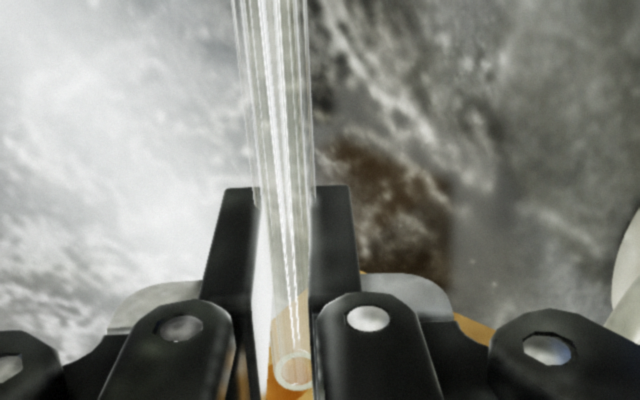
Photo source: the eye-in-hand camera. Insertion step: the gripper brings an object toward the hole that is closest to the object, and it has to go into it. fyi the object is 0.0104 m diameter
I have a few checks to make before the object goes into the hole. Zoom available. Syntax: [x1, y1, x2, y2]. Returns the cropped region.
[200, 210, 390, 400]
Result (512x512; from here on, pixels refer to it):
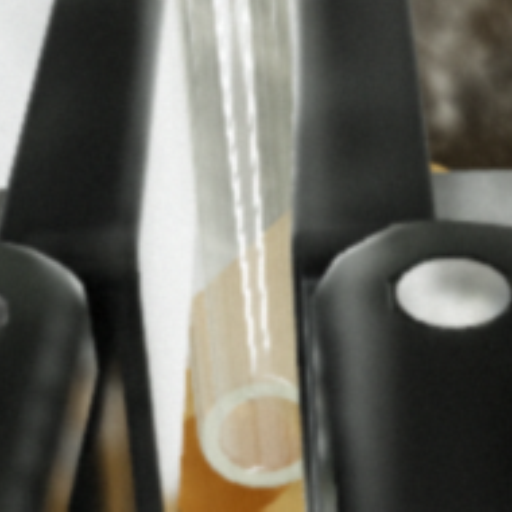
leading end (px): (266, 434)
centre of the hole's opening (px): (229, 459)
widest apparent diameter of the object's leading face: 135 px
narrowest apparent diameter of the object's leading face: 106 px
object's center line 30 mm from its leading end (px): (242, 137)
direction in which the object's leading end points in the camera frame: [0.03, 0.82, 0.57]
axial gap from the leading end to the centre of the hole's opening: 2 mm
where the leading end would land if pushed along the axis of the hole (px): (270, 453)
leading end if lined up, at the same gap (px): (224, 440)
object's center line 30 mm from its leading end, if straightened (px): (204, 141)
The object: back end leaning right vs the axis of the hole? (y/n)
yes
